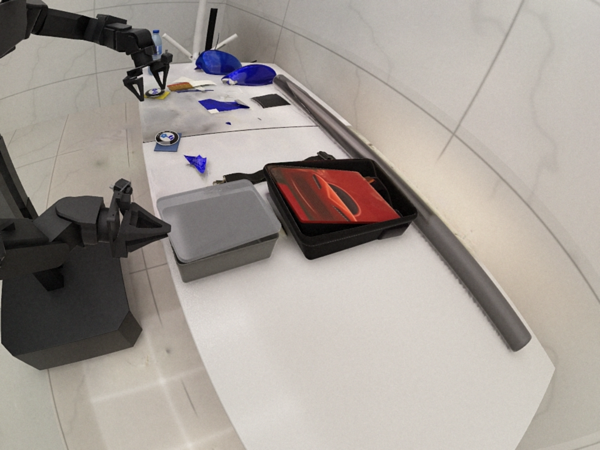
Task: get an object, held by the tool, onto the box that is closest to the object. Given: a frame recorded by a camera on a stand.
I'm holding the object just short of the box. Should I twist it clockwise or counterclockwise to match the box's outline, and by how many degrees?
Clockwise, 7 degrees.
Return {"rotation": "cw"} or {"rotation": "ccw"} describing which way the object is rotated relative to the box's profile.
{"rotation": "ccw"}
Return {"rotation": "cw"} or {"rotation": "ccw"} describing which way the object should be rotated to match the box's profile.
{"rotation": "cw"}
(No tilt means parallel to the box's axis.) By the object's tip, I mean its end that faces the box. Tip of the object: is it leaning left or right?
Left.
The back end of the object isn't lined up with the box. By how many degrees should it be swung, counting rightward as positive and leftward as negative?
-6°
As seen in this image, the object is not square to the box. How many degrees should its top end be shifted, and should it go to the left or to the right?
6 degrees, to the left
